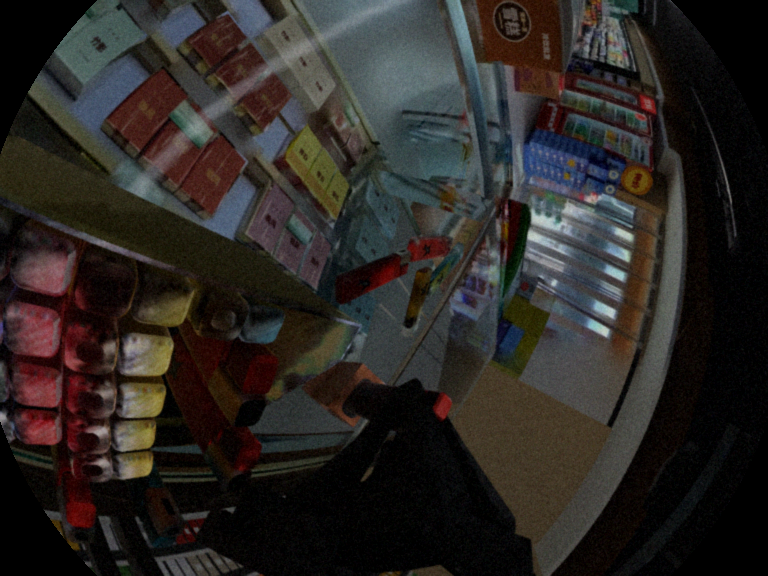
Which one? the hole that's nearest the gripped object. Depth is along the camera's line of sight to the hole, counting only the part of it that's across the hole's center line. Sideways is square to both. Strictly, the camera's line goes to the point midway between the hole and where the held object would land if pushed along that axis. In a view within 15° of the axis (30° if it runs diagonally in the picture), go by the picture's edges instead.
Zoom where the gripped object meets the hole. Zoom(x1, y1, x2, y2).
zoom(300, 350, 400, 450)
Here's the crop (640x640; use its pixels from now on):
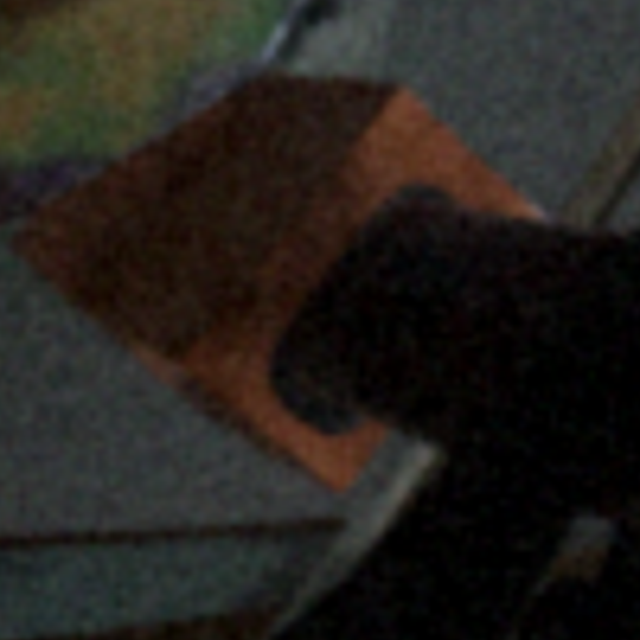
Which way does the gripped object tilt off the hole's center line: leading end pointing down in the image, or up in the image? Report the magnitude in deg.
0°
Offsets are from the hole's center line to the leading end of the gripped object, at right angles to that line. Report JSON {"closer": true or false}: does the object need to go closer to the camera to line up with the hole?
{"closer": false}
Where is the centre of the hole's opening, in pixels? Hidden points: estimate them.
(379, 309)
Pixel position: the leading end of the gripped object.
(364, 295)
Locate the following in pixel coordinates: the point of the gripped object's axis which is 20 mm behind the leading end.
(454, 323)
